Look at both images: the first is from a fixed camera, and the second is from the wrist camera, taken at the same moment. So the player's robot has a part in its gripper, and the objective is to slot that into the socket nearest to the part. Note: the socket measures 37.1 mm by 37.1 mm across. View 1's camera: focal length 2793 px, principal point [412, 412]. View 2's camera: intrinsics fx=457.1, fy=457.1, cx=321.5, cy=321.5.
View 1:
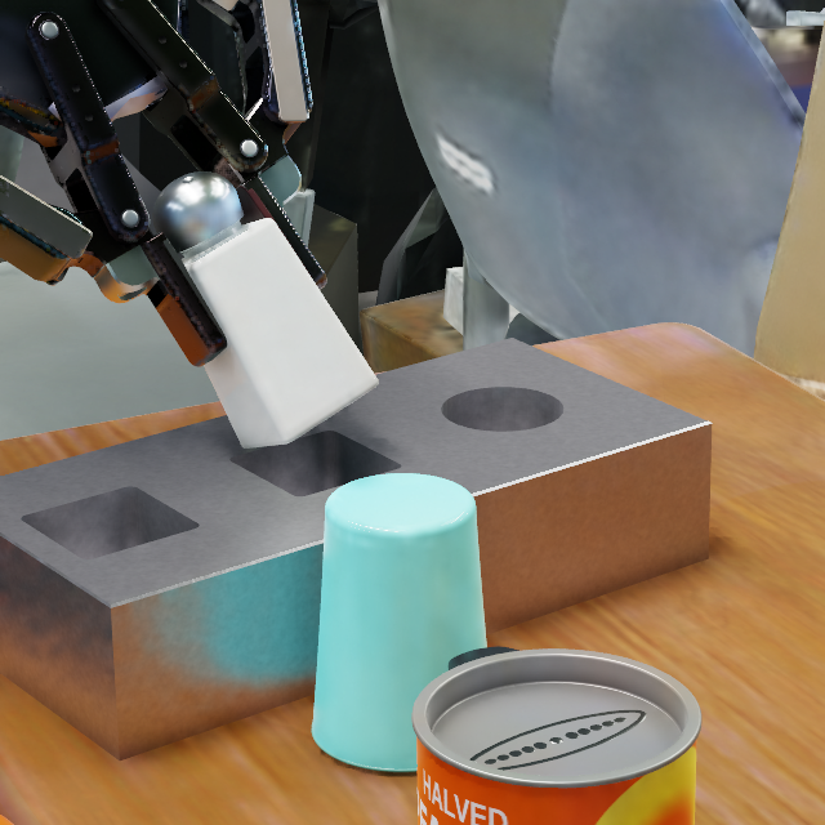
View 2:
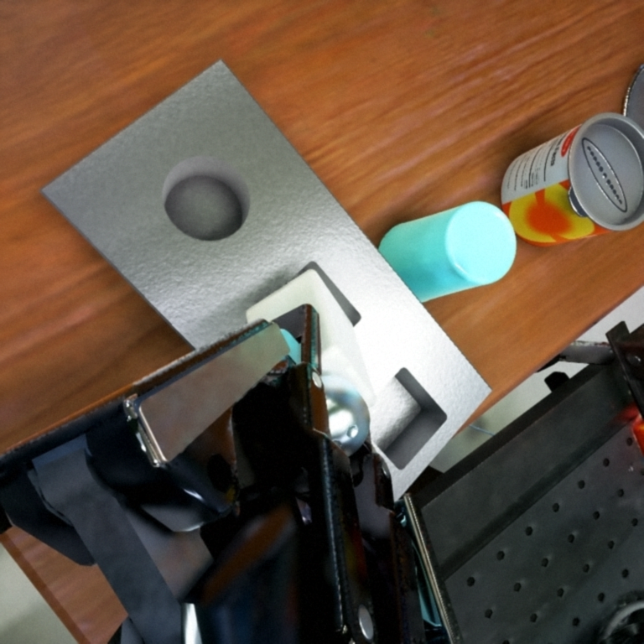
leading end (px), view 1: [311, 417]
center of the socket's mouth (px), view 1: [315, 462]
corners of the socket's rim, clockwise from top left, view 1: [226, 458], [331, 429], [405, 466], [298, 498]
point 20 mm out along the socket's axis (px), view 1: [313, 398]
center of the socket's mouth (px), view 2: [311, 315]
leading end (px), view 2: [300, 318]
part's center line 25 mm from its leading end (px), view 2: [308, 348]
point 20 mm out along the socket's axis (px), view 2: [324, 313]
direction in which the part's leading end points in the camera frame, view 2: [-0.17, -0.46, 0.87]
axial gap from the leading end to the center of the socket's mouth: 10.9 mm
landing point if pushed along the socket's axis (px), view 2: [294, 319]
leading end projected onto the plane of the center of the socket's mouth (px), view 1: [312, 452]
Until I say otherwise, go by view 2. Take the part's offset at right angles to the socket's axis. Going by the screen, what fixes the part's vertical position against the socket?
Bring it higher
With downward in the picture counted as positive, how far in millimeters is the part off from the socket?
+1.9 mm
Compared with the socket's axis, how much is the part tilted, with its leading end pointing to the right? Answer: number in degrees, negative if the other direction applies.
6
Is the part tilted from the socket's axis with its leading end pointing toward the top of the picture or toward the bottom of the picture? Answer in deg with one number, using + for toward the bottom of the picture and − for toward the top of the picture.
-28
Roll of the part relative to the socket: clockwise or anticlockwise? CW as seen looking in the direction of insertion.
clockwise
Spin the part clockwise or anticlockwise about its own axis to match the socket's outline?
anticlockwise
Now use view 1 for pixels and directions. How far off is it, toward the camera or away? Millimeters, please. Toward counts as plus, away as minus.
-8.2 mm
